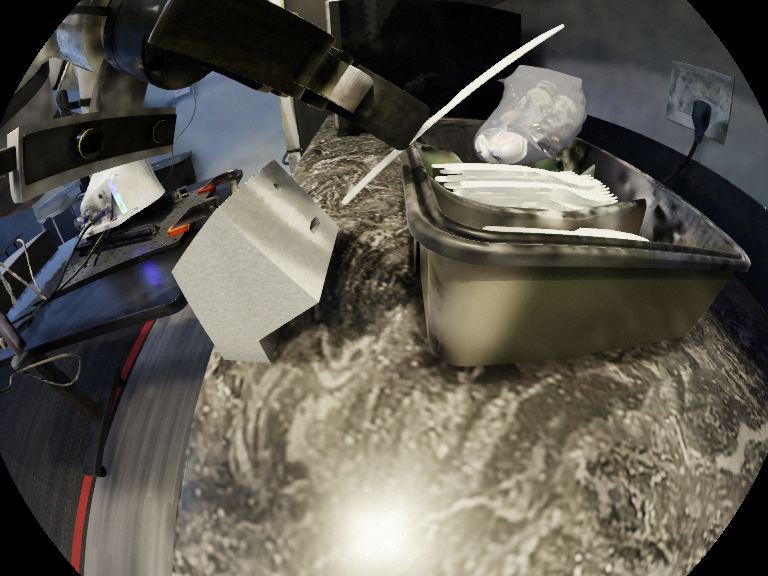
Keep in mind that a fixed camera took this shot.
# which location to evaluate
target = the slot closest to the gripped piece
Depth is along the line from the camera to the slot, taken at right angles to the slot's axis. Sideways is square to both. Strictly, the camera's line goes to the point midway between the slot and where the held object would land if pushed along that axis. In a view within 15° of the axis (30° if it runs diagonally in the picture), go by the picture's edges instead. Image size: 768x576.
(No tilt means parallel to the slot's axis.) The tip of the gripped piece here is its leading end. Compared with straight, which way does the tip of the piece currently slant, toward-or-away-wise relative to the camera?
Toward the camera
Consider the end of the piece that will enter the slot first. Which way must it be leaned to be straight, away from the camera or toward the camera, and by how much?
Away from the camera, 5.7°
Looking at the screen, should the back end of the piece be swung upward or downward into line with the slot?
downward
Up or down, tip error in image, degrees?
Down 8.4°
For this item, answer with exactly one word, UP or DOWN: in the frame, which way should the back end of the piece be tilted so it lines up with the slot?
DOWN
